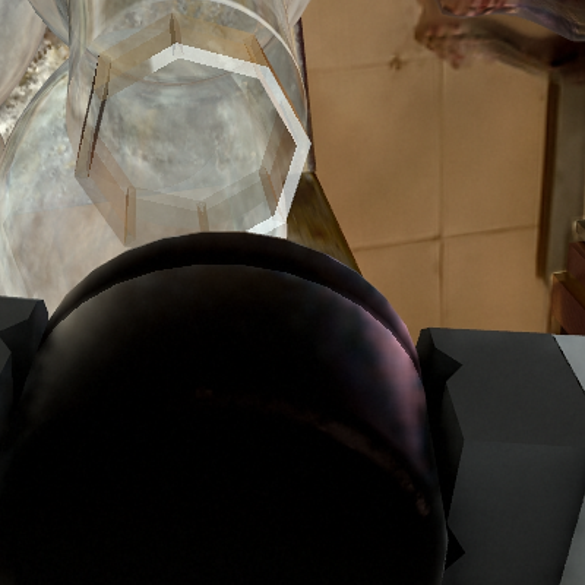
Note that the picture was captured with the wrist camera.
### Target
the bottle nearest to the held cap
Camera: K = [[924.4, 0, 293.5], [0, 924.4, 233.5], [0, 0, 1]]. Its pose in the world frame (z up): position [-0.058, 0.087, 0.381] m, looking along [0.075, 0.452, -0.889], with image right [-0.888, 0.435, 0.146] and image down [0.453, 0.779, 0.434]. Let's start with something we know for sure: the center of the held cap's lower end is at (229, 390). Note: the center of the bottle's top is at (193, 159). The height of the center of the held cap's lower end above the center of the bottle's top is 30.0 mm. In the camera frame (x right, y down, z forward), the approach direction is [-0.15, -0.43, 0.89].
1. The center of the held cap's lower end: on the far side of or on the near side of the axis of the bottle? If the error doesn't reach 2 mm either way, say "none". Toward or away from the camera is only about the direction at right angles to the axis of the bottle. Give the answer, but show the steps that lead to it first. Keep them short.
Leading end at (229, 390), bottle at (193, 159)
Gap along the axis ≈ 30.0 mm
Pushed straight on, it lands at (206, 227)
Its miss has a component of 68.3 px to the far side
Scale that way ≈ 8.72 px/mm
Offset = 68.3 / 8.72 = 7.8 mm
Answer: far side

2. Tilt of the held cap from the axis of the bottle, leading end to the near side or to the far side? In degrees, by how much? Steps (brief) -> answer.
If it were straight, the held cap would be seen about 36° from end-on
It's seen about 42° from end-on
Its rear end leans 42 - 36 = 6° to the far side, so its leading end points to the near side
Answer: 6 degrees to the near side

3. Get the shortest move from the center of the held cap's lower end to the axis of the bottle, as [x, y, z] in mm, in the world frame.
[-2.6, -7.4, 0.0]

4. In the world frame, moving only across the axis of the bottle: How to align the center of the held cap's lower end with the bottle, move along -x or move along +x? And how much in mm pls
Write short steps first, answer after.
Move right ≈ -0.3 mm, along [-0.93, 0.36, 0.00]
Move to the far side ≈ -7.8 mm, along [0.36, 0.93, 0.00]
x: -0.3 × -0.93 + -7.8 × 0.36 = -2.5 mm
Answer: 2.5 mm -x

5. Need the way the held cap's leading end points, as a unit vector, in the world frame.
[-0.18, -0.03, -0.98]

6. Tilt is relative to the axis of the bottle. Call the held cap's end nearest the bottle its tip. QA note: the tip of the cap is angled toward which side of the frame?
Right

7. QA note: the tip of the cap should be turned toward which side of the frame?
Left

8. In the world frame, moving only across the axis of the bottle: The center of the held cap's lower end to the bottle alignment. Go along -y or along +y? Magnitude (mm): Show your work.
Move right ≈ -0.3 mm, along [-0.93, 0.36, 0.00]
Move to the far side ≈ -7.8 mm, along [0.36, 0.93, 0.00]
y: -0.3 × 0.36 + -7.8 × 0.93 = -7.4 mm
Answer: 7.4 mm -y

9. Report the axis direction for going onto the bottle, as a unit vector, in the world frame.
[0.00, 0.00, -1.00]

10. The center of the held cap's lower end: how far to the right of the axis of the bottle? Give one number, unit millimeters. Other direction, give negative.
0.3

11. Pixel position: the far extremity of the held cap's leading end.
(250, 520)

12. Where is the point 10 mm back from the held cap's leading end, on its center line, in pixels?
(221, 487)

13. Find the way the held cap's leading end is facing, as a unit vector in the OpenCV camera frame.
[0.00, -0.53, 0.85]

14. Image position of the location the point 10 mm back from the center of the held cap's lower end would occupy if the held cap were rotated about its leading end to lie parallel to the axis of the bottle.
(242, 475)
